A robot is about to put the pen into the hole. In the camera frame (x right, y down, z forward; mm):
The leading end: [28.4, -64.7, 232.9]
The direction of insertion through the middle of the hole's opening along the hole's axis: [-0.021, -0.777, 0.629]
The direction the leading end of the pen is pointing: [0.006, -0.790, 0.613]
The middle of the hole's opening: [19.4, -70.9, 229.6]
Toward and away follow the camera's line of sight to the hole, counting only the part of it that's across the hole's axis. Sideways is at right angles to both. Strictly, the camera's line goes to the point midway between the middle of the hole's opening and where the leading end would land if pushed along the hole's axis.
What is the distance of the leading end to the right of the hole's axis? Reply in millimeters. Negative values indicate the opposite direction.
+7.5
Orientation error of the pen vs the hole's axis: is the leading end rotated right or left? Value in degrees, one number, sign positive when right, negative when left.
+1.8
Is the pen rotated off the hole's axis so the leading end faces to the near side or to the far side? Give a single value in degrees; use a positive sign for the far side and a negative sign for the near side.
-0.9
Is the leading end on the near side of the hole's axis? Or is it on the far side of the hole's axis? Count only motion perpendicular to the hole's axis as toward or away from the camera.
Far side
